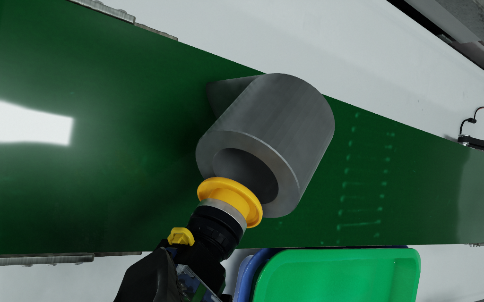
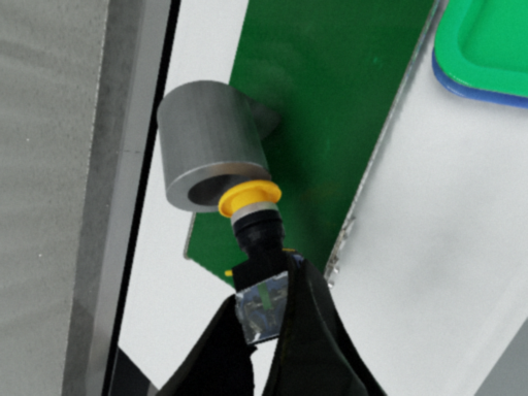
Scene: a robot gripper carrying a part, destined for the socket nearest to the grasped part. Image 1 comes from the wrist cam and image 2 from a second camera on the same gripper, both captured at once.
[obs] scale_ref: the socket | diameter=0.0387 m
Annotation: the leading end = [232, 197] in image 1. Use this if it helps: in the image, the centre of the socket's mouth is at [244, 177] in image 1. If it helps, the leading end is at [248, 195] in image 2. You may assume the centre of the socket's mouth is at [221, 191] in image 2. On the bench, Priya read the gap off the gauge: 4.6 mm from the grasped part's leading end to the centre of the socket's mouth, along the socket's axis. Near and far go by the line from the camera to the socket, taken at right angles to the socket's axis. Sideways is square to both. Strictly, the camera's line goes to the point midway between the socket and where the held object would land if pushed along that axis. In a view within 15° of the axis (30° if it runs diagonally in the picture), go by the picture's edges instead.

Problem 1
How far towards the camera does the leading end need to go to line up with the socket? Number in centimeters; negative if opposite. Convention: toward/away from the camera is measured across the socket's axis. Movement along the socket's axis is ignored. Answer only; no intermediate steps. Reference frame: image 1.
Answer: 1.53
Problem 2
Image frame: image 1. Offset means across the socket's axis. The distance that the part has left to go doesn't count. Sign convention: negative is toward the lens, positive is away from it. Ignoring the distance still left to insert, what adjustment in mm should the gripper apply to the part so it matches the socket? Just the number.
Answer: -15.3
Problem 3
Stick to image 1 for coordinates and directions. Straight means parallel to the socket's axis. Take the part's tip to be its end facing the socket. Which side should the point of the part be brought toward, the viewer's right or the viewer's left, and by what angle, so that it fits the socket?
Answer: The viewer's right, 5°
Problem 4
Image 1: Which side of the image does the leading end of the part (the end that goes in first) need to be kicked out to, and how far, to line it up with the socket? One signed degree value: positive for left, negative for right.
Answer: -5°
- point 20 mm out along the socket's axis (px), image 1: [225, 204]
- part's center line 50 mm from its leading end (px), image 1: [187, 279]
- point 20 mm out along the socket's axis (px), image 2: [228, 223]
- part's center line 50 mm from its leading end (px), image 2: [273, 278]
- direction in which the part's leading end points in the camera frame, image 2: [-0.29, -0.85, 0.45]
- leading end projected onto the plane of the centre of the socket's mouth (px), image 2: [246, 188]
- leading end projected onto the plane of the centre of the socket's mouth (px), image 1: [236, 191]
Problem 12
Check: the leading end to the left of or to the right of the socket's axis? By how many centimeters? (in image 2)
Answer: right, 1.49 cm
